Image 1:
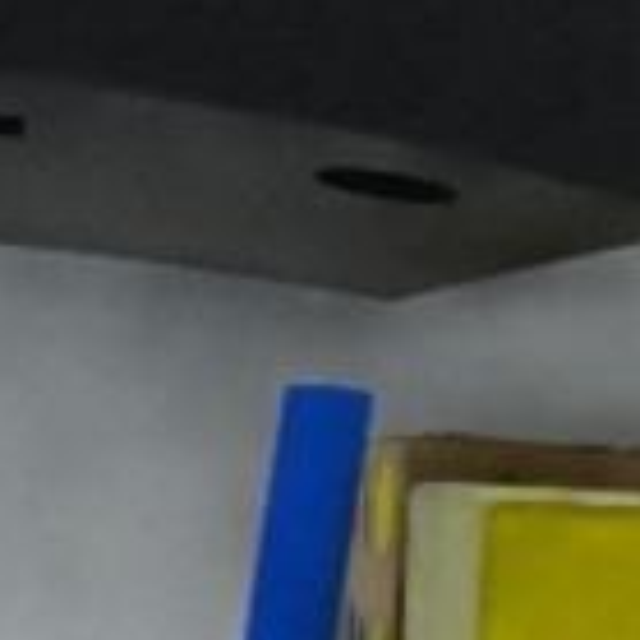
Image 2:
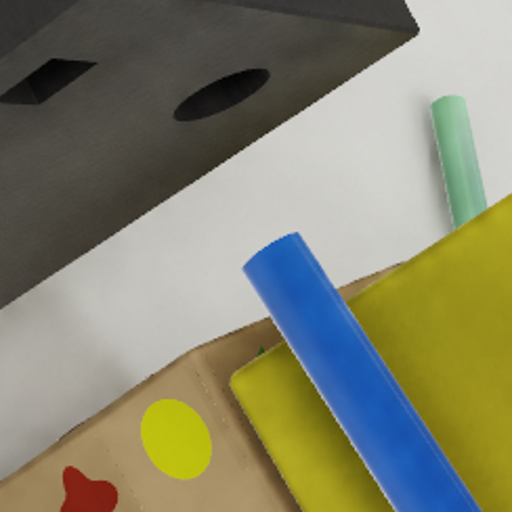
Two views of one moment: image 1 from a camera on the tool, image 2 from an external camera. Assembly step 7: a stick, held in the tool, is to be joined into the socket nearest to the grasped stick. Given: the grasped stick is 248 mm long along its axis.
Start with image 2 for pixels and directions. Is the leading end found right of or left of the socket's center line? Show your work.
Leading end at [269, 251], socket at [221, 95]
Gap along the axis ≈ 18.5 mm
Pushed straight in, it lands at [197, 106]
Its miss has a component of 27.3 px left
Scale that way ≈ 8.94 px/mm
Offset = 27.3 / 8.94 = 3.1 mm
=> Left

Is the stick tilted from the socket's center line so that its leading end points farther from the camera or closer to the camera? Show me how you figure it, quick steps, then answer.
If it were straight, the stick would be seen about 79° from end-on
It's seen about 74° from end-on
Its back end leans 79 - 74 = 5° closer to the camera, so its leading end points farther from the camera
=> Farther

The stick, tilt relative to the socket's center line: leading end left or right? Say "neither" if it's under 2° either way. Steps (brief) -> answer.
Leading end at [269, 251]
30 mm back along its center line: [419, 478]
If it were straight, that would be at [393, 496]
The difference has a component of 31.7 px right
At about 9.44 px/mm, that's 31.7 / 9.44 = 3.4 mm
Its back end leans asin(3.4 / 30) = 7° that way, so its leading end points left
=> Left
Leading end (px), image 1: [329, 390]
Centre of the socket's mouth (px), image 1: [387, 186]
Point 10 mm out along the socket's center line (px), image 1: [369, 297]
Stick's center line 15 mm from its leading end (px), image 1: [304, 559]
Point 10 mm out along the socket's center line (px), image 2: [261, 172]
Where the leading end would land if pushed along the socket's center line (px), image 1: [360, 187]

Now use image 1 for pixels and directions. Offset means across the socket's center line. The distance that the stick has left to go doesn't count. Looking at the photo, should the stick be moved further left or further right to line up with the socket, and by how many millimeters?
Further right, 2.2 mm
